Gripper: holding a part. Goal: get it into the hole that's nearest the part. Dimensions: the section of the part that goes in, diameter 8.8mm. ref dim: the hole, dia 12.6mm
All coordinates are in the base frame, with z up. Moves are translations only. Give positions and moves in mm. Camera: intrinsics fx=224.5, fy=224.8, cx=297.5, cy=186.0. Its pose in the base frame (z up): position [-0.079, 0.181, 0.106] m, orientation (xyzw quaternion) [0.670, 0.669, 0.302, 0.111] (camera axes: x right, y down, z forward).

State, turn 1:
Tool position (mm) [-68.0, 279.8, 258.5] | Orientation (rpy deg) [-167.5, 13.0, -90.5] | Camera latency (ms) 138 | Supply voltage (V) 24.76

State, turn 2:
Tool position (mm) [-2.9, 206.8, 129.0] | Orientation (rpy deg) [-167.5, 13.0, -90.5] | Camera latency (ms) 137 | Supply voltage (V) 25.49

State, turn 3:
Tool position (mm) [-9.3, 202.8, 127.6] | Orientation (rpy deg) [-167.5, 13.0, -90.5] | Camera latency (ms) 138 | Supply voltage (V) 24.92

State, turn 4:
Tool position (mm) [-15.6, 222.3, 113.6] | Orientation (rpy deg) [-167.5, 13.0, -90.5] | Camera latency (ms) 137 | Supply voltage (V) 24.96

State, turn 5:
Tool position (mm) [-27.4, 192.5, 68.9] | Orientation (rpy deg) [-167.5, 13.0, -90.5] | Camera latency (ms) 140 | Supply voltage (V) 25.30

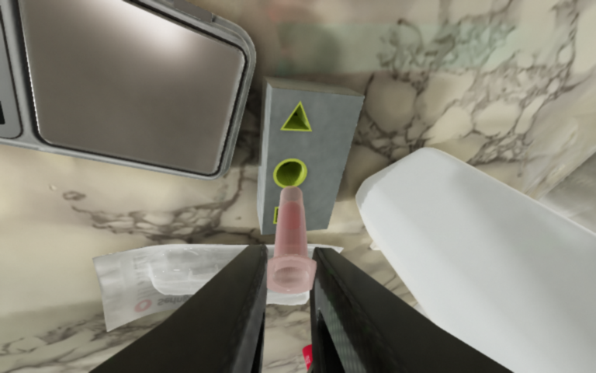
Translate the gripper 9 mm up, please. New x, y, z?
[-27.4, 192.5, 77.9]
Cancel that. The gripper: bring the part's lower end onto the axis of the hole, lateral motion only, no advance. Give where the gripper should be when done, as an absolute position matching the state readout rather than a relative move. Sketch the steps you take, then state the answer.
Now at [-27.4, 192.5, 68.9]
Move by [3.7, 4.5, 0.0]
x: -27.4 + 3.7 = -23.7
y: 192.5 + 4.5 = 197.0
z: 68.9 + 0.0 = 68.9
Answer: [-23.7, 197.0, 68.9]
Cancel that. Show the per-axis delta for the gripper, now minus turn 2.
[-24.5, -14.3, -60.1]
